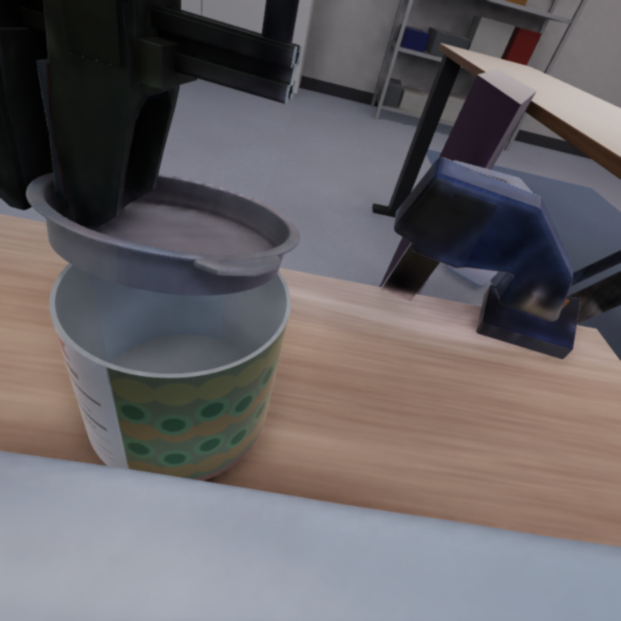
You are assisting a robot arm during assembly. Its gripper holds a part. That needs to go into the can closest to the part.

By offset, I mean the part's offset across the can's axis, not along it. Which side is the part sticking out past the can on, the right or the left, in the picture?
left
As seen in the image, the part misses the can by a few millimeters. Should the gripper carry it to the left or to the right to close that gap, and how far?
To the right, 1.3 mm
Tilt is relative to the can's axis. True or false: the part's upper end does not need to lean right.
true
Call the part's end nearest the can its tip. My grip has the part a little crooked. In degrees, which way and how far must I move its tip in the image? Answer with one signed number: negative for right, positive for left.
-6°
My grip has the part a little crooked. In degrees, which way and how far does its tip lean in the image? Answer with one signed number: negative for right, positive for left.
6°
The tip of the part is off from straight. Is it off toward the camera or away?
toward
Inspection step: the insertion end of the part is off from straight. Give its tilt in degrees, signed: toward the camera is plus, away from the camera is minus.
11°
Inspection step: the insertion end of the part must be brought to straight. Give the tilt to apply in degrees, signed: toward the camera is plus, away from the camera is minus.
-11°
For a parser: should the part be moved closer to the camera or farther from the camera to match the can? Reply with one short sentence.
It should be moved closer to the camera.
